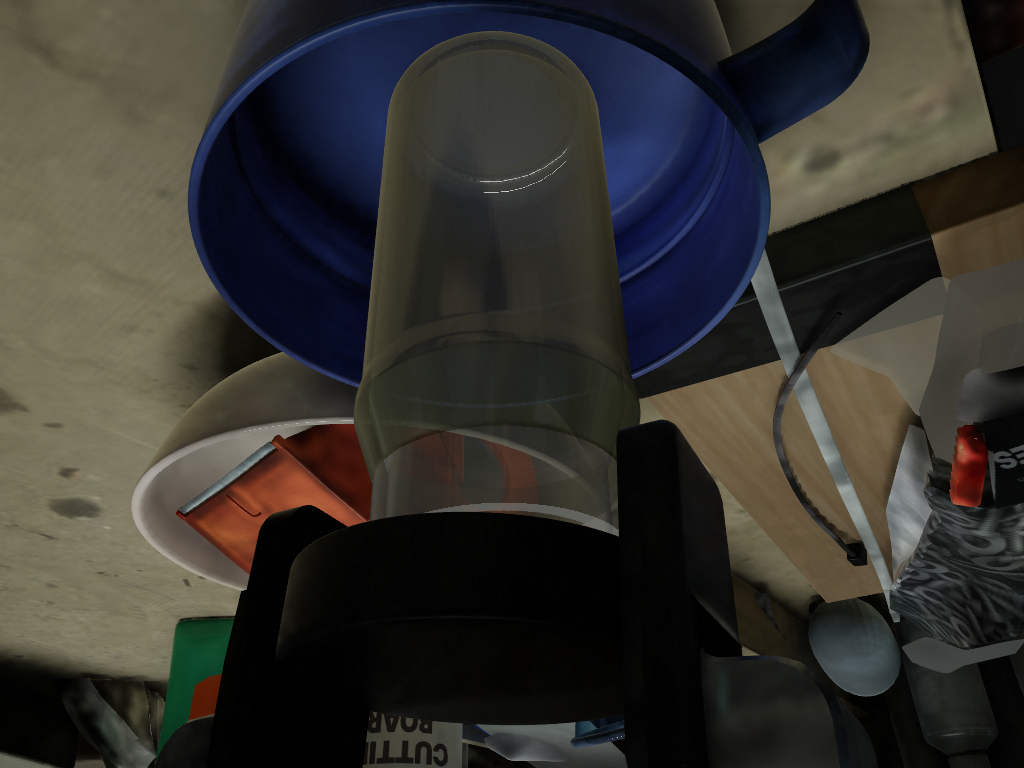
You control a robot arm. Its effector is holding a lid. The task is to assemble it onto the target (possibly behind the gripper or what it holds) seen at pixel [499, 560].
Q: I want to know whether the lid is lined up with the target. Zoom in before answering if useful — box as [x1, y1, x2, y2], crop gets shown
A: [160, 148, 780, 768]
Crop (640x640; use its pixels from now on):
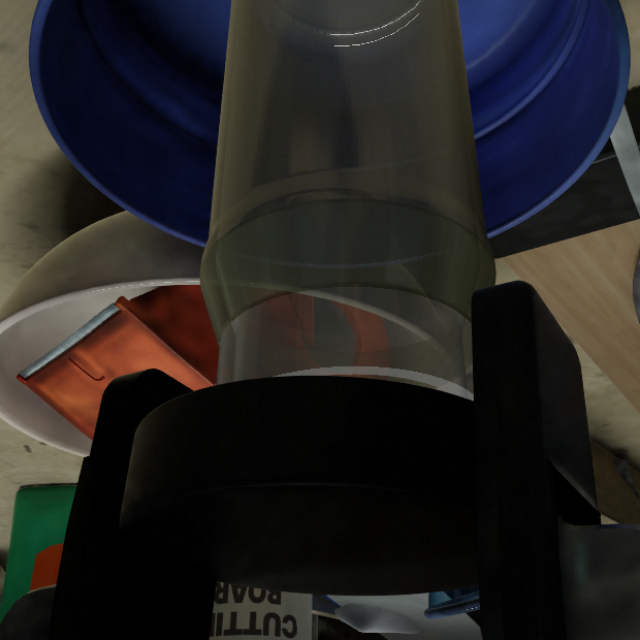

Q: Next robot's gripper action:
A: Tilt the lid's rear end 3 deg right, pivoting on its leading end. Shift the lid 2 mm right and 16 mm farther from the camera. Then push it straight on.

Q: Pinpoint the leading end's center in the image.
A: (336, 458)

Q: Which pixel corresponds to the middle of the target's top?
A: (350, 425)

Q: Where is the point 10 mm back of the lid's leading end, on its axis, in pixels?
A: (331, 539)

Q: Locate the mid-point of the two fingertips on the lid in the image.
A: (331, 342)

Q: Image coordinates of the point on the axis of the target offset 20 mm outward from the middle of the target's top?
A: (352, 564)

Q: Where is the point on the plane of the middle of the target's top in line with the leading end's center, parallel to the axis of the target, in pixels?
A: (335, 379)

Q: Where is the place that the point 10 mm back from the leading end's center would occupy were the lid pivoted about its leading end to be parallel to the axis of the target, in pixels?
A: (336, 540)
